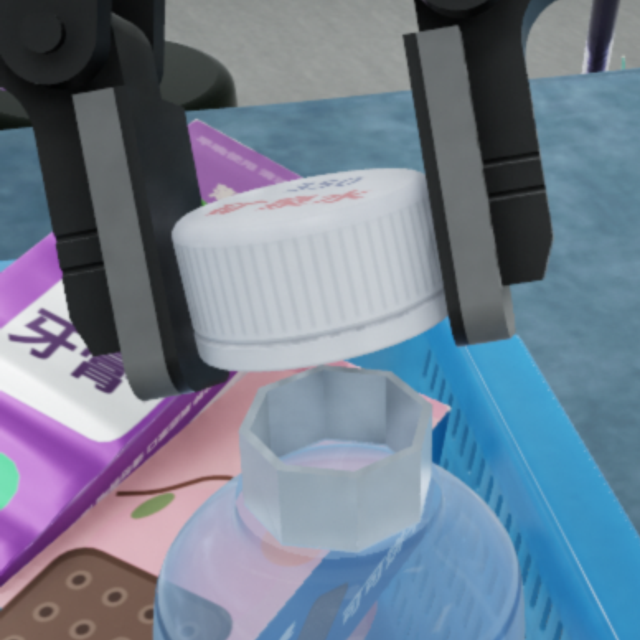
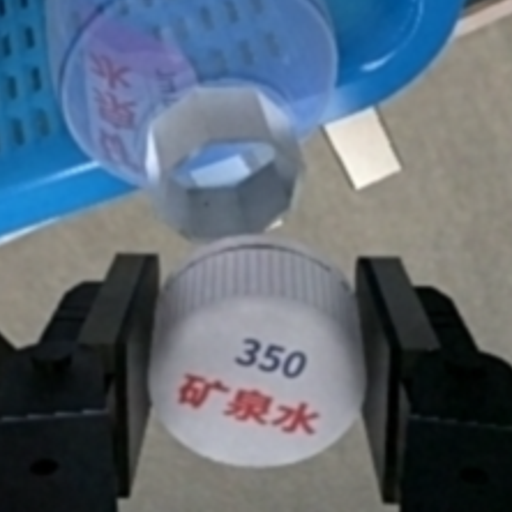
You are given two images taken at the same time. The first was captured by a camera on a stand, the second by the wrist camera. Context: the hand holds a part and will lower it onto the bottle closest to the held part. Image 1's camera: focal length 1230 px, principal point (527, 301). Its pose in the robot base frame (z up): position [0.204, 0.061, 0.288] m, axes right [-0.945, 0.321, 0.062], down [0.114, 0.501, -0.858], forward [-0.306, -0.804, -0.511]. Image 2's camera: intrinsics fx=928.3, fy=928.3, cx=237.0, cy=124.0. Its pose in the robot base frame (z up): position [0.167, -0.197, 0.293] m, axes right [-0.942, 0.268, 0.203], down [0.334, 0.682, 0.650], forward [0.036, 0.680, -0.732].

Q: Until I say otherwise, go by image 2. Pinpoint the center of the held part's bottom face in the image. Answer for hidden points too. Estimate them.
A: (256, 318)
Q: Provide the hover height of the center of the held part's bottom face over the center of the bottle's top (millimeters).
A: 21 mm
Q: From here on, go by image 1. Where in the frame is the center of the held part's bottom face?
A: (329, 325)
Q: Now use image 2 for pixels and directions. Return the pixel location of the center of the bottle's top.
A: (231, 192)
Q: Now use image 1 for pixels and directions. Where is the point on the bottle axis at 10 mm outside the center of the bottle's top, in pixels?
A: (337, 358)
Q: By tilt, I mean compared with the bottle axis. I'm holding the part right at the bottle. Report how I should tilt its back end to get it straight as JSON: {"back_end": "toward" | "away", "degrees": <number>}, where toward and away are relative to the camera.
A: {"back_end": "toward", "degrees": 16}
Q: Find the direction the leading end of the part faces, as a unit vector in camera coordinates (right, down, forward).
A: [0.16, 0.95, 0.27]
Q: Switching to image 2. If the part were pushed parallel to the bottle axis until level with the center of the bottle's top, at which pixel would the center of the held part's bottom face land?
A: (231, 225)
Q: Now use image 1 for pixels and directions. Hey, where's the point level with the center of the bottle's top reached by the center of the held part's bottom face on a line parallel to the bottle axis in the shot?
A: (332, 454)
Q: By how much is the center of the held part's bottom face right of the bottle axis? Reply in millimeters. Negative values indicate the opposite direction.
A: -1
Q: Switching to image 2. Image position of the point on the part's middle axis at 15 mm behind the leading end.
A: (257, 382)
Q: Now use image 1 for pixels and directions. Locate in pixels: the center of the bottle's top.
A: (338, 417)
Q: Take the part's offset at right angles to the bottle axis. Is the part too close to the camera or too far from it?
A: Too close
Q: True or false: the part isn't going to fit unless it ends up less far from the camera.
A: False
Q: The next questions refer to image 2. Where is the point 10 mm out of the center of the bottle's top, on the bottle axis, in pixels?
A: (243, 235)
